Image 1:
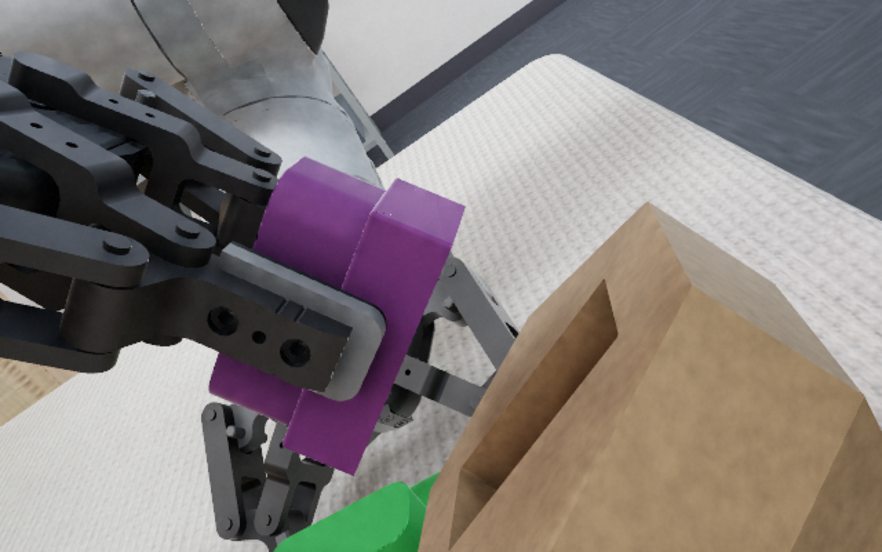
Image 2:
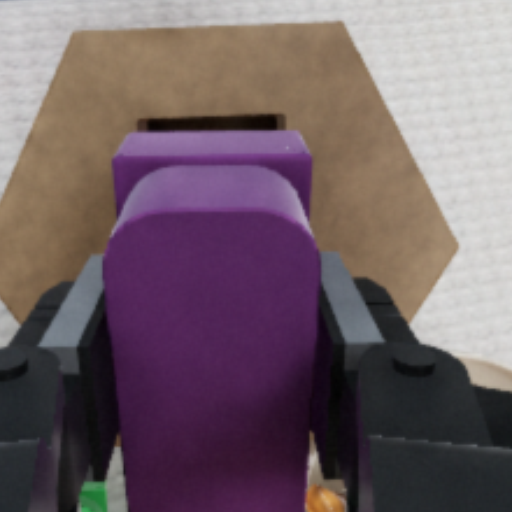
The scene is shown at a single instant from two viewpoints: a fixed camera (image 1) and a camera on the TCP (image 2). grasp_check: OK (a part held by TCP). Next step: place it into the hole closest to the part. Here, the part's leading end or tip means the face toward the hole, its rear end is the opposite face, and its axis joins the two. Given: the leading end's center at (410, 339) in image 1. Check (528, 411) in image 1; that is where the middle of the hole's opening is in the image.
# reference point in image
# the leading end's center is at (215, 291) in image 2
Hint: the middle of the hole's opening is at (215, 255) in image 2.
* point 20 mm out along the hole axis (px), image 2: (215, 274)
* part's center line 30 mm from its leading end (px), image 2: (214, 373)
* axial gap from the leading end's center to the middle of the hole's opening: 33.5 mm
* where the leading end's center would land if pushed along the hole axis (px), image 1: (528, 411)
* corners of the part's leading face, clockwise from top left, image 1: (466, 205), (452, 245), (352, 478), (378, 411)
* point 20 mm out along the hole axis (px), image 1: (458, 369)
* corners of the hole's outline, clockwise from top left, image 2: (135, 118), (286, 113), (286, 376), (153, 381)
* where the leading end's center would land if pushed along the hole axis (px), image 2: (216, 255)
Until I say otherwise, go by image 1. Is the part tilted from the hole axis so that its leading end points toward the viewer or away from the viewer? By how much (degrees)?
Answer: toward, 5 deg
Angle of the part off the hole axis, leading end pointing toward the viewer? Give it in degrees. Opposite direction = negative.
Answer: +5
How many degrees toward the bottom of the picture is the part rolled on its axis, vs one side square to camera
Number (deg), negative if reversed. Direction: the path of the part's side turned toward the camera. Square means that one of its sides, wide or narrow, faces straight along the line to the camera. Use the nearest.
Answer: +27
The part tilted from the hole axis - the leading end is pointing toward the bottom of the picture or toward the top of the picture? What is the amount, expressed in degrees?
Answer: up, 9 deg
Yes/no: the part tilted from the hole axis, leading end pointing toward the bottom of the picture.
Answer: no
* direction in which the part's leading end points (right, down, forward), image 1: [0.92, 0.39, 0.03]
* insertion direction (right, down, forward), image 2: [0.00, -0.29, 0.96]
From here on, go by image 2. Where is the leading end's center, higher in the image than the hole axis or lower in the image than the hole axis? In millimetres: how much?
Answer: higher, 0.1 mm
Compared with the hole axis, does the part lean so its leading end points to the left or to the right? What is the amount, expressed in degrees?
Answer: 0 deg
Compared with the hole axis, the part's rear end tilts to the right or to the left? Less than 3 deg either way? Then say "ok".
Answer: ok
